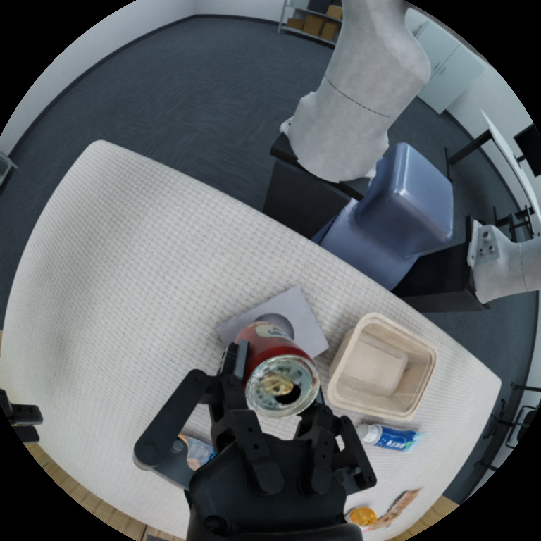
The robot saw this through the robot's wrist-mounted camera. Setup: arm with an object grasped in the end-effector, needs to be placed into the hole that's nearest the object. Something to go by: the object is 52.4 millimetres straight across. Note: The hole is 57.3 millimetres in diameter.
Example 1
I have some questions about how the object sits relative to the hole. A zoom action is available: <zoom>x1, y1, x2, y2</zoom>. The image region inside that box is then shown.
<zoom>210, 300, 340, 430</zoom>
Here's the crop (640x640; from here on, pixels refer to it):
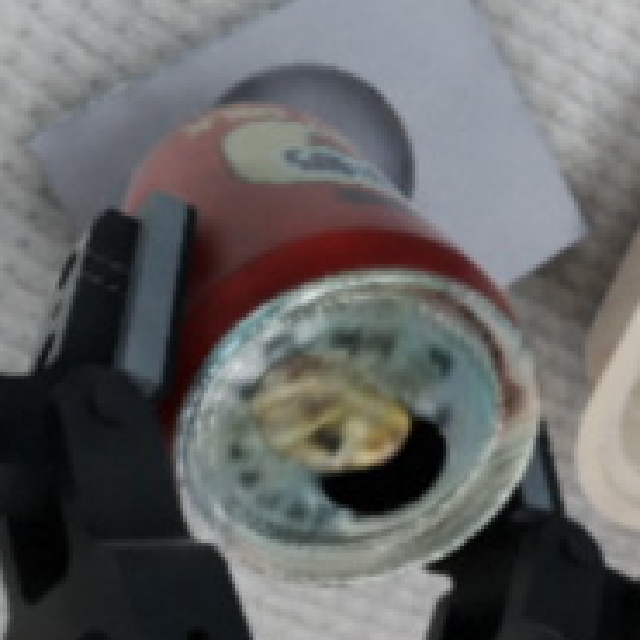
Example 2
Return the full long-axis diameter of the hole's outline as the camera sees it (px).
230
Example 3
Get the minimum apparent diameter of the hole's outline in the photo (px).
222
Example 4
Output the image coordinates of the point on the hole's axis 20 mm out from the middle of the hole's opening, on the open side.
[315, 191]
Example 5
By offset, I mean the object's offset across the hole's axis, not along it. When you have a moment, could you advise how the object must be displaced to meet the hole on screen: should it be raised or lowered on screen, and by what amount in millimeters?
Raised, 2.6 mm
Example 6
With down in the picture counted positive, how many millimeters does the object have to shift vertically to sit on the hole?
-2.6 mm
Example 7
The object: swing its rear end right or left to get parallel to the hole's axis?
Left
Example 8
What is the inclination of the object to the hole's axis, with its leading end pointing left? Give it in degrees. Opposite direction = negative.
4
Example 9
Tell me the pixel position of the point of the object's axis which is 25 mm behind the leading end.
[272, 269]
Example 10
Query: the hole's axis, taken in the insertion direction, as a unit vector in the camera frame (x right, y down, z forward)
[-0.14, 0.16, 0.98]
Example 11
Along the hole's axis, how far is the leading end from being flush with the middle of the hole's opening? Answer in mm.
Unclear from nearly end-on: about 33 to 59 mm. A look from the side would help.
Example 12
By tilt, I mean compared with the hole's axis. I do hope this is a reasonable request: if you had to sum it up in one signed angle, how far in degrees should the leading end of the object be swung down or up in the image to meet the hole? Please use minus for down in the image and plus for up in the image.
-8°
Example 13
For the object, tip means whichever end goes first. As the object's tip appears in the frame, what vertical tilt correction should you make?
Tip tilted down
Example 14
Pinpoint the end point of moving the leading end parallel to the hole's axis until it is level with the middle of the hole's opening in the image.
[232, 189]
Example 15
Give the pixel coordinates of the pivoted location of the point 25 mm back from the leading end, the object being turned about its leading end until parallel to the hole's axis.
[262, 250]
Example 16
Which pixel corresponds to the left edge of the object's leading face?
[120, 227]
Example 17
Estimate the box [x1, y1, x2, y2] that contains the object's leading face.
[120, 100, 372, 338]
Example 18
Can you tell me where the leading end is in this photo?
[249, 223]
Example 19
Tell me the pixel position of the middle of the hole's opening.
[302, 177]
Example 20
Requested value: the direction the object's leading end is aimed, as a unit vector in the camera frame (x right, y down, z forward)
[-0.21, 0.01, 0.98]
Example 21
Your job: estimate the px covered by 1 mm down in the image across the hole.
3.9
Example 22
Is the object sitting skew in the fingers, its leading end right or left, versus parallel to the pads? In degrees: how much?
0 deg
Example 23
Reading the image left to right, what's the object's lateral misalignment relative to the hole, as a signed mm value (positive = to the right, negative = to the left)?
-17.3 mm
